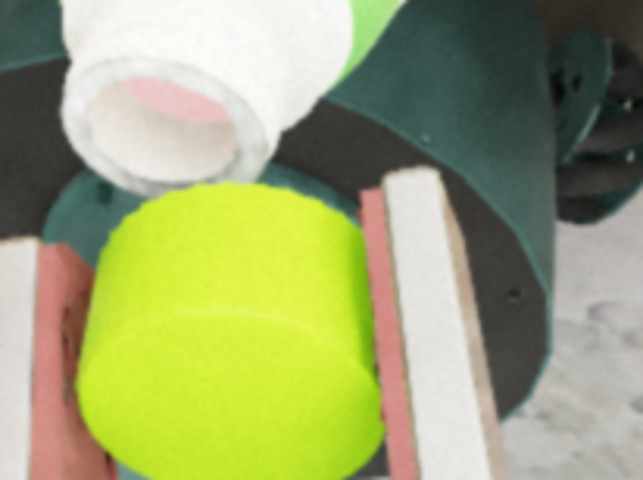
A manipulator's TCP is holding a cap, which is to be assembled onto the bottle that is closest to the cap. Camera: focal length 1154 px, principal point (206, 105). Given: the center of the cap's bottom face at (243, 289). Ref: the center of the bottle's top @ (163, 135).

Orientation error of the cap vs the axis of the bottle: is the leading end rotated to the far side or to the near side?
far side
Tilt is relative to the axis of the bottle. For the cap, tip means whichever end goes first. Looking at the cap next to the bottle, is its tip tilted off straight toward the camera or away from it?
Its tip is tilted off away from the camera.
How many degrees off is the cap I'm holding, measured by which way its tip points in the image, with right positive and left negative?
-6°
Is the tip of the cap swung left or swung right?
It's swung left.
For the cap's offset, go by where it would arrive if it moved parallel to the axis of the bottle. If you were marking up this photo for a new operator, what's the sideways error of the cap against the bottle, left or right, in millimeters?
Right, 13 mm
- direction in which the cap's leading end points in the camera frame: [0.10, -0.63, 0.77]
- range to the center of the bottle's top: 13.7 cm
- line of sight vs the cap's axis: 48 degrees
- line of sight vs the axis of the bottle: 49 degrees
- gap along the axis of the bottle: 18 mm
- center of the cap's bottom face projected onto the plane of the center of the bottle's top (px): (273, 166)
